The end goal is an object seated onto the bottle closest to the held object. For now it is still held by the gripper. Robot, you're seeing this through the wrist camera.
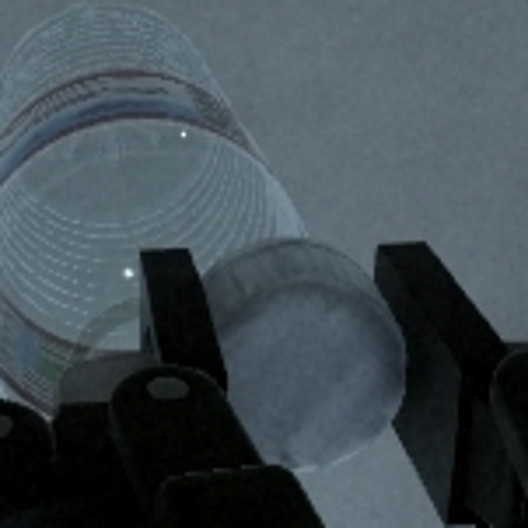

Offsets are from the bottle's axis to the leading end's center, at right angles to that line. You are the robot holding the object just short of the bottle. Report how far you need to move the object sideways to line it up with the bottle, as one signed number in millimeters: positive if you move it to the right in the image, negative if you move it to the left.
-20 mm
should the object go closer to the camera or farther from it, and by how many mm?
farther from the camera, 12 mm
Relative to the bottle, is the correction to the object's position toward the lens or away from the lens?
Away from the lens
